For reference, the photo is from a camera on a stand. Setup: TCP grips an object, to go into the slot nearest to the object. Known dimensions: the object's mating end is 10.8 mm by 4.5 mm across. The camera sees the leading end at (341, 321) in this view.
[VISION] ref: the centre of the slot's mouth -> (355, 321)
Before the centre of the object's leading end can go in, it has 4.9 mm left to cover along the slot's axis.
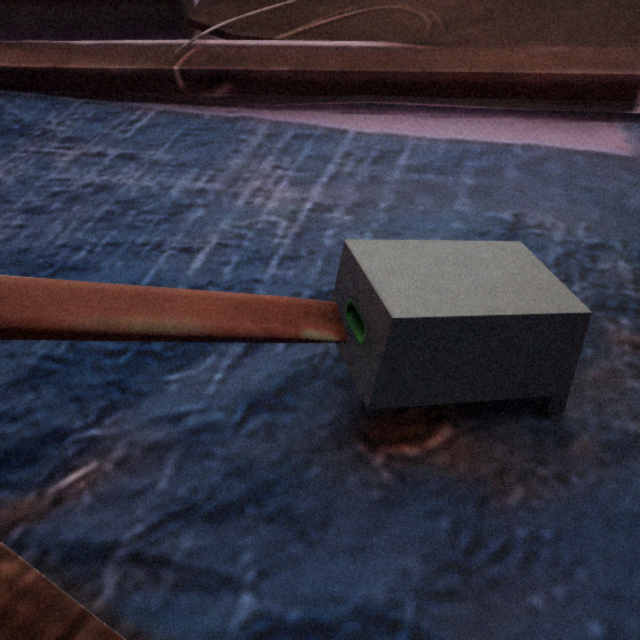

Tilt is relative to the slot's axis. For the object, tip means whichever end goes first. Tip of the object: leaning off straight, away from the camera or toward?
Away
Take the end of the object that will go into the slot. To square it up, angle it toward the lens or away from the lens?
Toward the lens
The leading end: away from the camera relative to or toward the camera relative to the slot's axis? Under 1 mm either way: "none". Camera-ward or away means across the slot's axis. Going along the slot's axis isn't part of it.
Toward
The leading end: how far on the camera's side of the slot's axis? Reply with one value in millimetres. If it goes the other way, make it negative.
3.5
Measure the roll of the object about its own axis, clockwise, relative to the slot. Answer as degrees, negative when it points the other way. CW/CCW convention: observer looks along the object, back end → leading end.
25
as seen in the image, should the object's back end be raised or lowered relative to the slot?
it should be lowered.
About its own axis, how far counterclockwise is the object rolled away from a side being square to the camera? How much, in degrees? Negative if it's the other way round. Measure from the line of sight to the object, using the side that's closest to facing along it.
31
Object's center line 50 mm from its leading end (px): (129, 311)
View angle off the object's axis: 53 degrees
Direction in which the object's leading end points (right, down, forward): [0.82, 0.04, 0.57]
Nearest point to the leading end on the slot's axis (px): (336, 321)
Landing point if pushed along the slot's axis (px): (360, 321)
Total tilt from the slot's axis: 16 degrees
